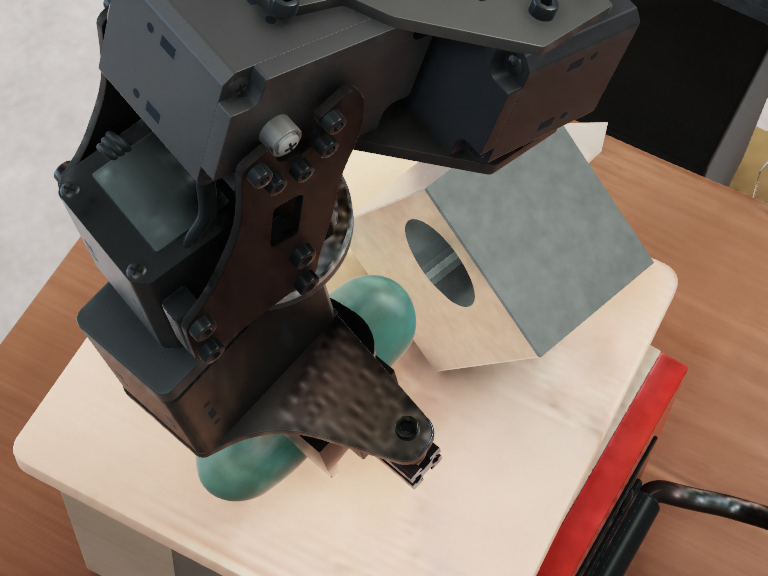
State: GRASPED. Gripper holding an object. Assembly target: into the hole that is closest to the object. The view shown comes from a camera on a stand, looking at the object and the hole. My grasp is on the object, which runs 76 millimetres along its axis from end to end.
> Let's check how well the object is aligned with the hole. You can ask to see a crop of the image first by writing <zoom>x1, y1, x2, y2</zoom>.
<zoom>70, 116, 530, 576</zoom>
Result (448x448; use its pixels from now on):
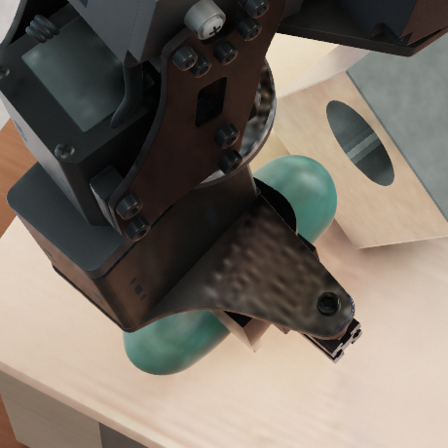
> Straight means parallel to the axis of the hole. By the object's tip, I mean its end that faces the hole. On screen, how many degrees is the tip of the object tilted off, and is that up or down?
8°, up
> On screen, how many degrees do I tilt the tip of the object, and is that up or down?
8°, down
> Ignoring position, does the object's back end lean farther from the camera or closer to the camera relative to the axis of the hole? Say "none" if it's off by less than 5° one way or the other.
Farther
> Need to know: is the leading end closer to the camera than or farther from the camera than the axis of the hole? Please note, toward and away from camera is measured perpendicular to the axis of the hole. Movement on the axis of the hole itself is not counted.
Farther
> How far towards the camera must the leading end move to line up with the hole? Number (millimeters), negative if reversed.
+4
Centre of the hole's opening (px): (359,143)
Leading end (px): (323,167)
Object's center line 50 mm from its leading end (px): (199,295)
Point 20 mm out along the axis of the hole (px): (307,184)
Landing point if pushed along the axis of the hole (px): (353,143)
